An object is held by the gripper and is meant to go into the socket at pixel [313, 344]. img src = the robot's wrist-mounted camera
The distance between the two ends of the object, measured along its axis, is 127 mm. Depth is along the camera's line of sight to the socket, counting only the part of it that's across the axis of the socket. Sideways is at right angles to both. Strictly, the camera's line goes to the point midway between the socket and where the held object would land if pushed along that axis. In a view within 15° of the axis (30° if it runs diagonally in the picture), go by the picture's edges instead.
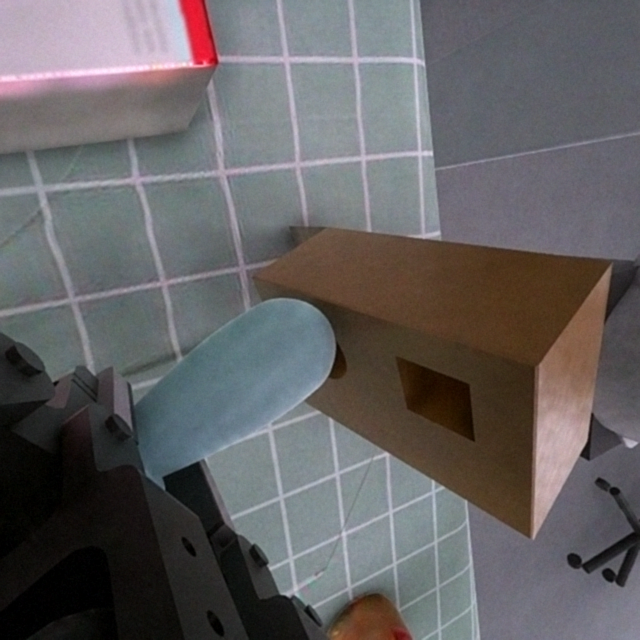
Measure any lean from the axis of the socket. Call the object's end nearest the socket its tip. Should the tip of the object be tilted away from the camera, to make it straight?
Yes

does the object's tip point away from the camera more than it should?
no

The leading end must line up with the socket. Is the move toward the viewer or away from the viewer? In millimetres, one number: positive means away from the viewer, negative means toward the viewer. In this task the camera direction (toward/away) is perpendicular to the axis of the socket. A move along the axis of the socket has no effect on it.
20.9

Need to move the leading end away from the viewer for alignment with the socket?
Yes

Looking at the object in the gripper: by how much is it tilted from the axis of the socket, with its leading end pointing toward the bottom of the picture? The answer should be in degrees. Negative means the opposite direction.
4

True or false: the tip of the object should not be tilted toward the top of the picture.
False

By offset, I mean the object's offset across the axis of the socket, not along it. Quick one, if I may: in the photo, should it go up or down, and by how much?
Down, 3.9 mm

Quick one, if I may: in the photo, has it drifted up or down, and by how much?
Up, 3.9 mm
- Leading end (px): x=323, y=320
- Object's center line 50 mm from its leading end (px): x=182, y=420
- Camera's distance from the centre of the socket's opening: 14.5 cm
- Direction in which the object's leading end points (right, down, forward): [0.76, -0.53, 0.37]
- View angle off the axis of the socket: 65°
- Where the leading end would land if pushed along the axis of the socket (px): x=327, y=318
